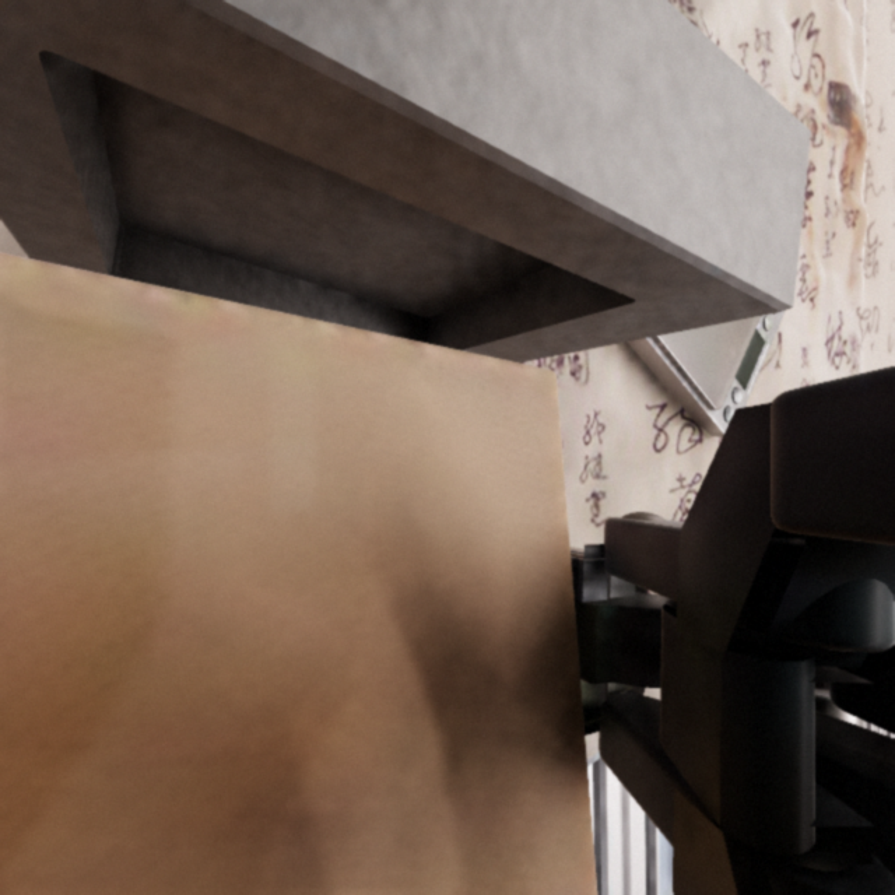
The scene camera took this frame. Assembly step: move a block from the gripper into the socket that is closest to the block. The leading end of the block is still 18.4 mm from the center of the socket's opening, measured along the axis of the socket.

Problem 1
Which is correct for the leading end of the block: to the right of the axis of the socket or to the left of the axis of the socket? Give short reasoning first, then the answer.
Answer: Leading end at (258, 400), socket at (335, 290)
Gap along the axis ≈ 18.4 mm
Pushed straight in, it lands at (277, 275)
Its miss has a component of 60.3 px left
Scale that way ≈ 7.16 px/mm
Offset = 60.3 / 7.16 = 8.4 mm
Final answer: Left

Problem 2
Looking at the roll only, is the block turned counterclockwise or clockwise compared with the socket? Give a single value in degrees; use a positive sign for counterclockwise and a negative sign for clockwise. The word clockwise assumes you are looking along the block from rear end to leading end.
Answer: -1

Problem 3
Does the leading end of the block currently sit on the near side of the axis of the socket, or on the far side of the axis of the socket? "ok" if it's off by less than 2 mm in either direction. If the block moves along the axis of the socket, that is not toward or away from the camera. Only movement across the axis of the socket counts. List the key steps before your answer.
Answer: Leading end at (258, 400), socket at (335, 290)
Gap along the axis ≈ 18.4 mm
Pushed straight in, it lands at (277, 275)
Its miss has a component of 0.9 px to the near side
Scale that way ≈ 2.17 px/mm
Offset = 0.9 / 2.17 = 0.4 mm
Final answer: ok

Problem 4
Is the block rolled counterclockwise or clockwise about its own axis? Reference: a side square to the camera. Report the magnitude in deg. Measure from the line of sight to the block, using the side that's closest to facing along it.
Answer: 11 deg clockwise

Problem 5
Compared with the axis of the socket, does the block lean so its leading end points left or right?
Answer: Left

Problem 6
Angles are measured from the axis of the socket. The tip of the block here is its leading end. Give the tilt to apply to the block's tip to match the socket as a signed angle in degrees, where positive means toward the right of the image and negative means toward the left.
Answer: +6°

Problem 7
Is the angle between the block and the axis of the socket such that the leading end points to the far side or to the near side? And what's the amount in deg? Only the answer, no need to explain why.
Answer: 11 deg to the far side
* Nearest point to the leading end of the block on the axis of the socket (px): (318, 410)
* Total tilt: 13 deg
